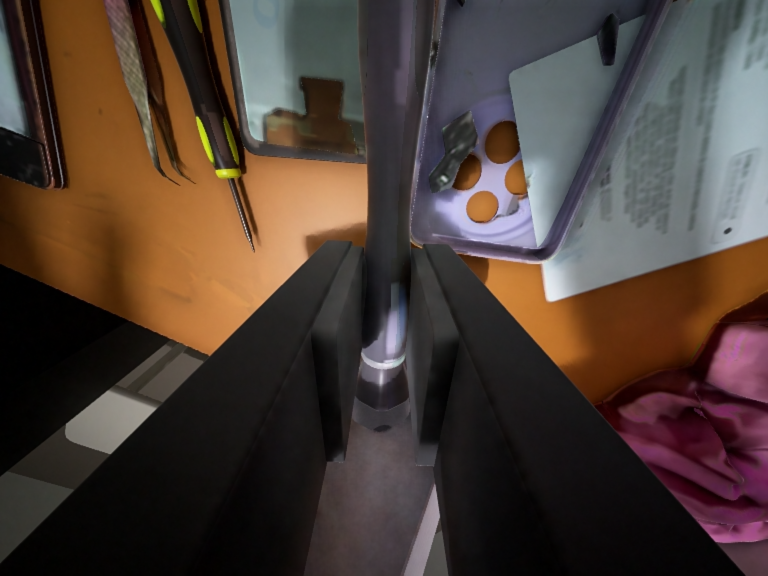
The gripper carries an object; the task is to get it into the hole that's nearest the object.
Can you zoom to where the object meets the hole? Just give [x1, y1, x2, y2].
[240, 220, 540, 520]
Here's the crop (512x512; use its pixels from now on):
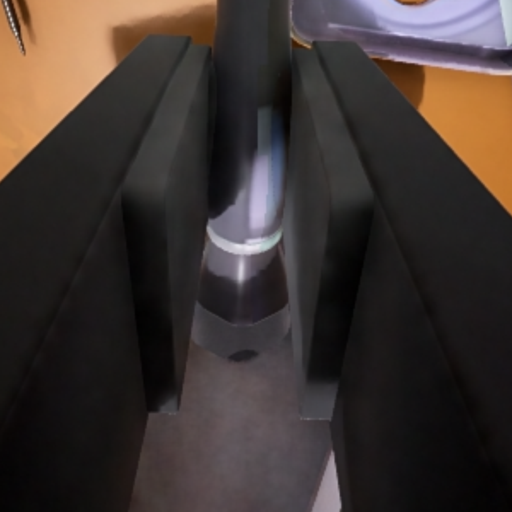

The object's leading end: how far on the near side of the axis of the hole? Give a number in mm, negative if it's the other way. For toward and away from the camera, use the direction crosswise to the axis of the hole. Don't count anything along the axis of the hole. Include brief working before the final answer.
Leading end at x=242, y=289, hole at x=239, y=310
Gap along the axis ≈ 3.1 mm
Pushed straight in, it lands at x=243, y=301
Its miss has a component of 9.0 px to the far side
Scale that way ≈ 4.49 px/mm
Offset = 9.0 / 4.49 = 2.0 mm
Answer: -2.0

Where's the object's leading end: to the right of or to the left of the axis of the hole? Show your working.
Leading end at x=242, y=289, hole at x=239, y=310
Gap along the axis ≈ 3.1 mm
Pushed straight in, it lands at x=243, y=301
Its miss has a component of 5.1 px right
Scale that way ≈ 5.32 px/mm
Offset = 5.1 / 5.32 = 1.0 mm
Answer: Right

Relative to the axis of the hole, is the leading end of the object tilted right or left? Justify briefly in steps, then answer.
Leading end at x=242, y=289
50 mm back along its center line: x=252, y=23
If it were straight, that would be at x=221, y=24
The difference has a component of 30.6 px right
At about 7.42 px/mm, that's 30.6 / 7.42 = 4.1 mm
Its rear end leans asin(4.1 / 50) = 5° that way, so its leading end points left
Answer: Left

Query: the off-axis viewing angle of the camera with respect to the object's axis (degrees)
41

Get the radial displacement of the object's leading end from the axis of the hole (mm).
2.2
